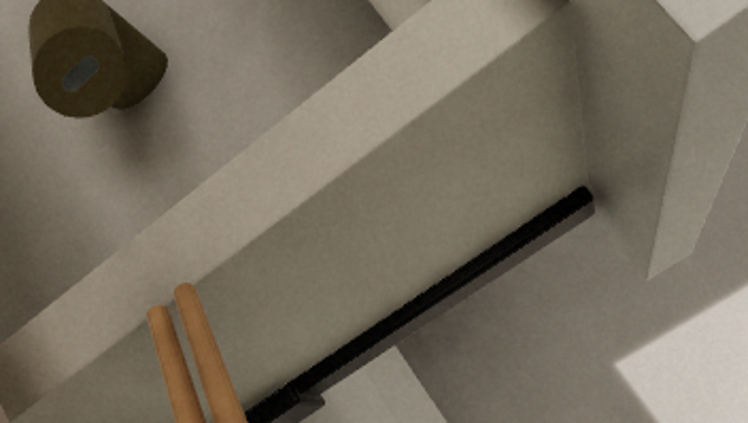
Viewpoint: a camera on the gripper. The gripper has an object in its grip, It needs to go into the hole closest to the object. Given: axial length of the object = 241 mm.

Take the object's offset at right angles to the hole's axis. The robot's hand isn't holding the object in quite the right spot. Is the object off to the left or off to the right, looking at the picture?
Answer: It's off to the right.
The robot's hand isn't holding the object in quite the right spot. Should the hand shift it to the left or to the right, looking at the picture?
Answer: It should shift it to the left.
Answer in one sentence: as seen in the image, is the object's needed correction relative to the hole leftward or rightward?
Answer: Its needed correction is leftward.
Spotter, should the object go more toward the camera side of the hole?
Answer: No
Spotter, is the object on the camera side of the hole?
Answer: Yes
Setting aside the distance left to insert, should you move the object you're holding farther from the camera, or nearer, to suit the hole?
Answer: Farther
